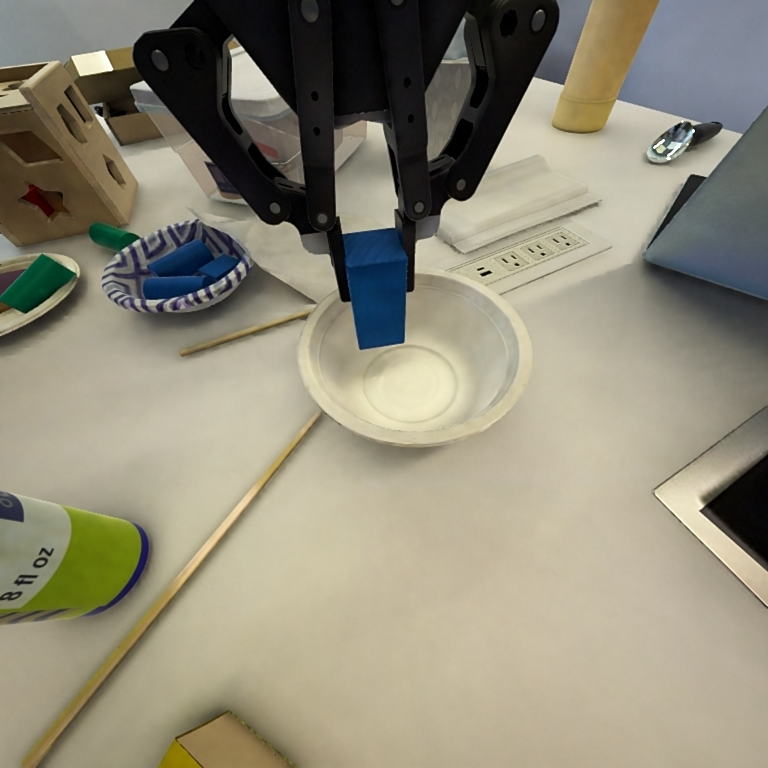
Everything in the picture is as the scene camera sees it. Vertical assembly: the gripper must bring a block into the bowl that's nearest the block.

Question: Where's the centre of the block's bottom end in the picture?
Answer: (378, 330)
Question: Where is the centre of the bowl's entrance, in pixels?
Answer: (412, 337)
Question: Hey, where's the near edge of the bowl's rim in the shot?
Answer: (417, 431)
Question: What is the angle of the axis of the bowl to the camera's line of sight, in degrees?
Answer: 43
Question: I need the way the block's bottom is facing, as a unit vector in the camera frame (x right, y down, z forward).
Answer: [0.03, 0.56, 0.83]
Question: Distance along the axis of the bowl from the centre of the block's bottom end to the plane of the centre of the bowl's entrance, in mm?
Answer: 7.0 mm
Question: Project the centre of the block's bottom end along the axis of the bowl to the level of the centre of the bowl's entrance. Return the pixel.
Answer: (378, 338)
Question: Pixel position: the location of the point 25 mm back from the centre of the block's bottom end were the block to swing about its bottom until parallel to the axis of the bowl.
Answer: (376, 301)
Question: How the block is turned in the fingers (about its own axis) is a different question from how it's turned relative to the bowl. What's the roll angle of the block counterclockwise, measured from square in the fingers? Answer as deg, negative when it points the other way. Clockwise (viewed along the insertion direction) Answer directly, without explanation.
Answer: 1
